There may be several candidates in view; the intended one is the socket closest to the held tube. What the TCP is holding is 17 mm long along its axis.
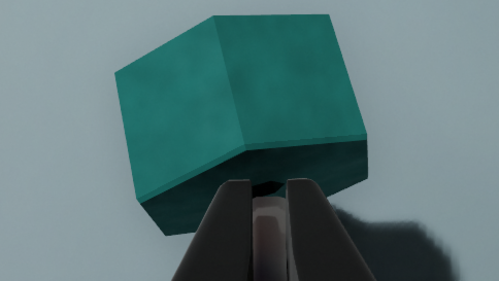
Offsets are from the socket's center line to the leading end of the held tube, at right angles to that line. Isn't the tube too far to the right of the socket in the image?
Yes
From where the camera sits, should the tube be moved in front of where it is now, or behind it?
behind
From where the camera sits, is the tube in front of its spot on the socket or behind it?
in front
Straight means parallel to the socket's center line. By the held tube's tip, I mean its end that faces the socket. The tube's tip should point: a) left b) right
a
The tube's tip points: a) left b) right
b
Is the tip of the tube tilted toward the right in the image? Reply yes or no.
yes
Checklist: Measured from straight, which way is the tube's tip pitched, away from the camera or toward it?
The tip is pitched 5° toward the camera.
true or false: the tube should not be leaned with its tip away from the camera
false
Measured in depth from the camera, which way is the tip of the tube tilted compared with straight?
Toward the camera
